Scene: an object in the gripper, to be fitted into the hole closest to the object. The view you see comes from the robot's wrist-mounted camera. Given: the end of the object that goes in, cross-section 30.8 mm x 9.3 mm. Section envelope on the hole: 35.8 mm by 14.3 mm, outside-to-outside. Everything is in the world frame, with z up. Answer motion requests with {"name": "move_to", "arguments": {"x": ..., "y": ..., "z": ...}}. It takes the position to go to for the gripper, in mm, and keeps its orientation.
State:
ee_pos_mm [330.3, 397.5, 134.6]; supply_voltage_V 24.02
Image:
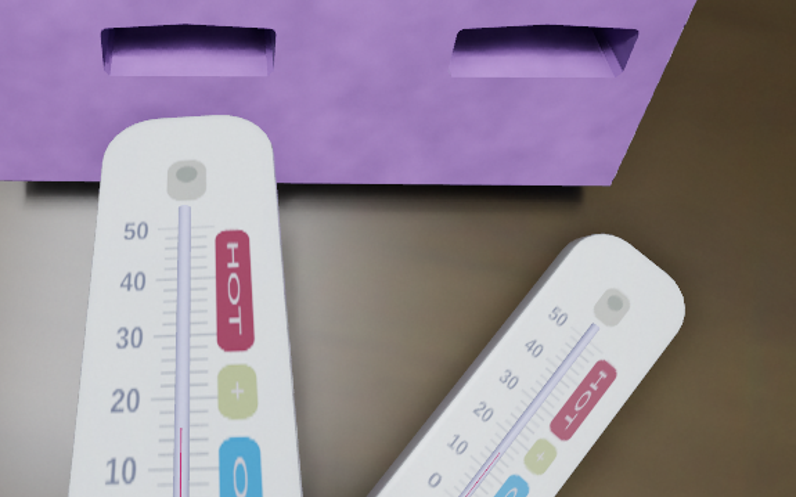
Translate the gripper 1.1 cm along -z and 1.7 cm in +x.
{"name": "move_to", "arguments": {"x": 347.3, "y": 397.5, "z": 123.6}}
